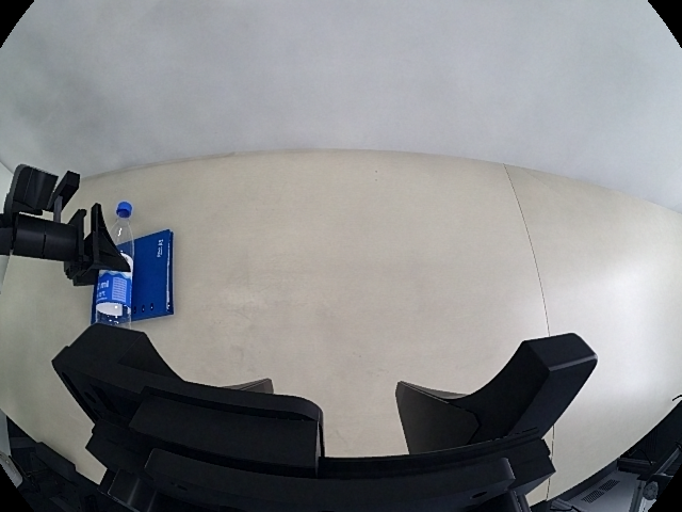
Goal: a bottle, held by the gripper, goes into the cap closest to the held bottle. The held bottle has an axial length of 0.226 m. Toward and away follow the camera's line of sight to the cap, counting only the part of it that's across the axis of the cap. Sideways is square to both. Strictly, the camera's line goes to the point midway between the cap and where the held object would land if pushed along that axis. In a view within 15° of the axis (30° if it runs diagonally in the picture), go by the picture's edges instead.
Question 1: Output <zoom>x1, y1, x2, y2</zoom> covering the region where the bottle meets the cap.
<zoom>80, 180, 190, 290</zoom>
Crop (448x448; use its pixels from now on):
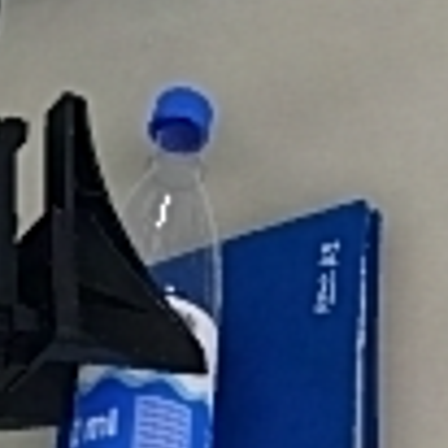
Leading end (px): (181, 139)
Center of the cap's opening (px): (177, 134)
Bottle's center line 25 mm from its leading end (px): (173, 183)
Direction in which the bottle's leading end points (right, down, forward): [-0.26, -0.87, 0.42]
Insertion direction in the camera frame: [-0.20, -0.88, 0.42]
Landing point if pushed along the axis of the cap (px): (182, 136)
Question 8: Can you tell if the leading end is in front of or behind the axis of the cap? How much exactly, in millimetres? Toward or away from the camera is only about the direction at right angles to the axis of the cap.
Hard to tell from this view: somewhere between 9.0 mm in front and 6.0 mm behind. A closer look or another angle would help.
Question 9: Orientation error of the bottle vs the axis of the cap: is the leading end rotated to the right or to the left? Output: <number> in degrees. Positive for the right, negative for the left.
-2
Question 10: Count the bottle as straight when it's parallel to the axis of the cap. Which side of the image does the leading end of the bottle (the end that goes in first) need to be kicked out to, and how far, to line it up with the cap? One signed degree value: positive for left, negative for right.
-2°
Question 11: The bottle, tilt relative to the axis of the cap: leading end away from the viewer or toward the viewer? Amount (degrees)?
3 degrees away
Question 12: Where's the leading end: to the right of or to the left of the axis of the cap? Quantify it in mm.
Can't tell exactly from this view: somewhere between 0.0 mm and 10.0 mm right. A closer look or another angle would help.
